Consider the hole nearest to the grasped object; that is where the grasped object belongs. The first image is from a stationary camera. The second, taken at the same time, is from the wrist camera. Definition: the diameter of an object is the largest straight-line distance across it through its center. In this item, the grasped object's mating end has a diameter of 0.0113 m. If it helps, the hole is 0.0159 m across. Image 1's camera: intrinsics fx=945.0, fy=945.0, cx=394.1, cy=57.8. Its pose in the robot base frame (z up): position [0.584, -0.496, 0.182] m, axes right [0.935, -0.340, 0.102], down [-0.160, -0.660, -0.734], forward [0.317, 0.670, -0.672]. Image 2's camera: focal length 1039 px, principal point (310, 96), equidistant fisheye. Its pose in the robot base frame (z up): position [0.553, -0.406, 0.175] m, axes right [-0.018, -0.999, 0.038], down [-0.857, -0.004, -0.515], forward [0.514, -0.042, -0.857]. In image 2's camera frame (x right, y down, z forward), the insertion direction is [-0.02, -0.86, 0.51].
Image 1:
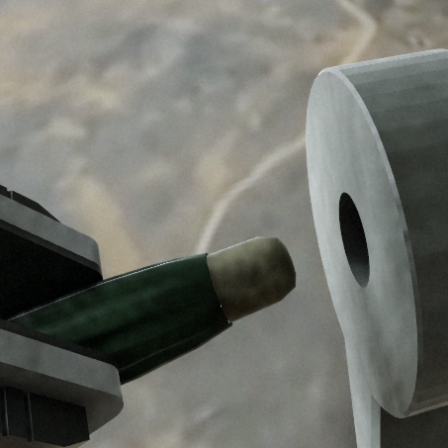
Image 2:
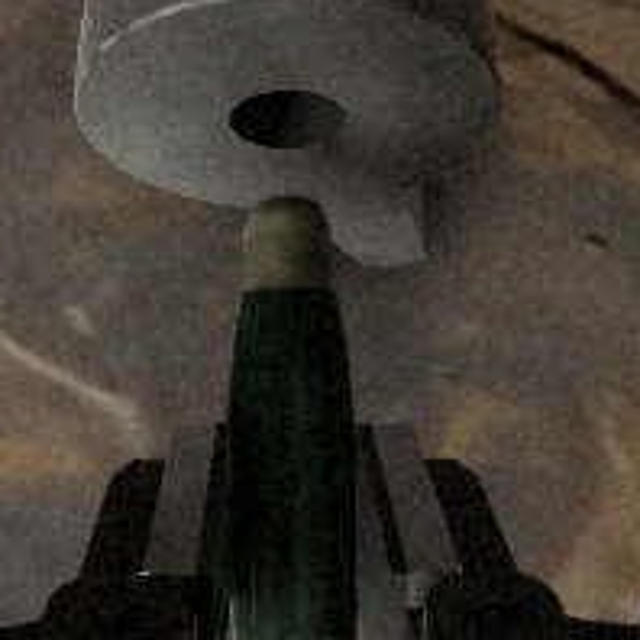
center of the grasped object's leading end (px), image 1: (291, 259)
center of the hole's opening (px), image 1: (353, 239)
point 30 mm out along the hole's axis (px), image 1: (170, 282)
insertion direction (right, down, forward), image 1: [0.93, -0.16, 0.32]
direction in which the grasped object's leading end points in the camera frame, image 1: [0.93, -0.35, 0.14]
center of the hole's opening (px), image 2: (288, 121)
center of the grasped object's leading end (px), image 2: (287, 197)
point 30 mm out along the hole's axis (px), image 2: (290, 336)
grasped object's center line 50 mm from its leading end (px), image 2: (294, 581)
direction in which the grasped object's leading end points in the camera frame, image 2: [-0.02, -0.96, 0.28]
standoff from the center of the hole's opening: 0.0104 m
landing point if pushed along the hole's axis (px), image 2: (286, 127)
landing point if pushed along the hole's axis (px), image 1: (352, 245)
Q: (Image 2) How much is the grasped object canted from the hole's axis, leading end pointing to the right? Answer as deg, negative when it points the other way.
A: 0
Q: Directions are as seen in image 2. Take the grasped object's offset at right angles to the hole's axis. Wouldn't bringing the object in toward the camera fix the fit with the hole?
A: Yes
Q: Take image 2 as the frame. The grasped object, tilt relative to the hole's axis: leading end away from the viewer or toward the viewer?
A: toward
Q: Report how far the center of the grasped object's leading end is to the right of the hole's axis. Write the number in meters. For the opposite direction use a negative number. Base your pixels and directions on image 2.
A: -0.0003
